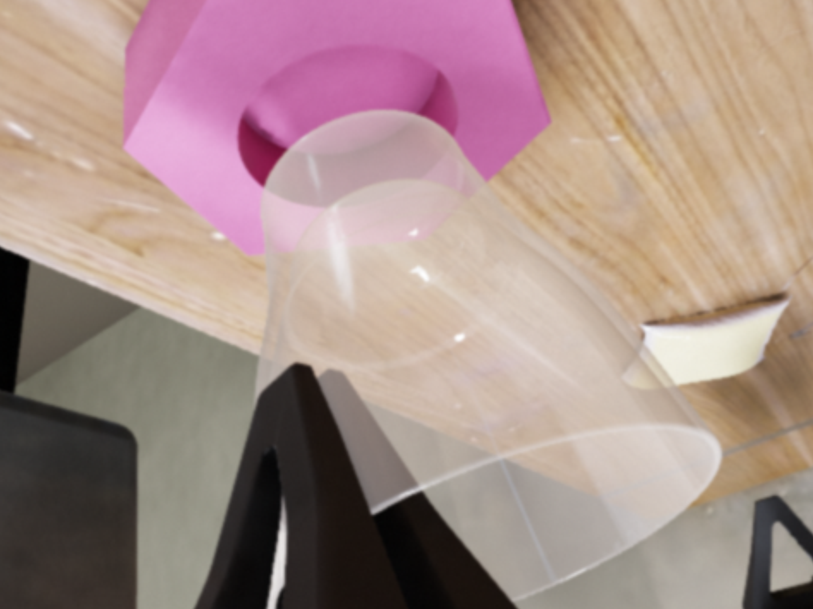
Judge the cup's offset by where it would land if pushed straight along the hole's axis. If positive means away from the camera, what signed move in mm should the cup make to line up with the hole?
-5.7 mm
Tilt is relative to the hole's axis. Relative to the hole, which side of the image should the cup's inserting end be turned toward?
Right
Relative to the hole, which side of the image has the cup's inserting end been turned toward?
Left
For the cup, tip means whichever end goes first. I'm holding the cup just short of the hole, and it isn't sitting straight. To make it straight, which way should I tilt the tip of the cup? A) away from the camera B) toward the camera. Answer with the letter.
B
